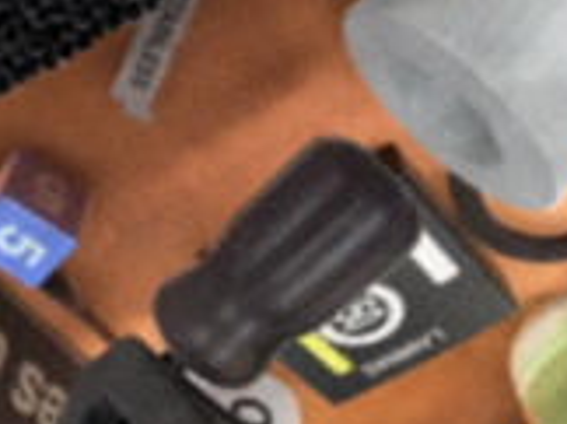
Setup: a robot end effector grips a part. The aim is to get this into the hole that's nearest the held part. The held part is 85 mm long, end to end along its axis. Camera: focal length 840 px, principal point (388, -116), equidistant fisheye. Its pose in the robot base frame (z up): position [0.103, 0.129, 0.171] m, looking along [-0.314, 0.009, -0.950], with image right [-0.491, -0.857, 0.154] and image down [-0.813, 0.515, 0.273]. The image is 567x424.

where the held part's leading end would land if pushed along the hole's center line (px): (442, 114)
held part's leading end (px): (387, 170)
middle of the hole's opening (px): (444, 115)
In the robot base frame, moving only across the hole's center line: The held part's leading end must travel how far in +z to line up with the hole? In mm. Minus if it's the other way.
0
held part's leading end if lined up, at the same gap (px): (389, 172)
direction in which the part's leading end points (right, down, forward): [0.72, -0.64, 0.27]
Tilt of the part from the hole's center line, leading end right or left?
right
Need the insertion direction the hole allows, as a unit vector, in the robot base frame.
[0.00, -0.88, -0.48]
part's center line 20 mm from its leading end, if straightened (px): (303, 253)
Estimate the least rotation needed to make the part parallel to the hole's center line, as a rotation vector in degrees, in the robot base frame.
[10, 2, -4]
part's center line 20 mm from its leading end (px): (300, 251)
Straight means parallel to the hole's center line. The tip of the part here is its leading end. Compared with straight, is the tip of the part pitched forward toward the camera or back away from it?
The tip is pitched forward toward the camera.
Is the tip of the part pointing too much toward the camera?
Yes
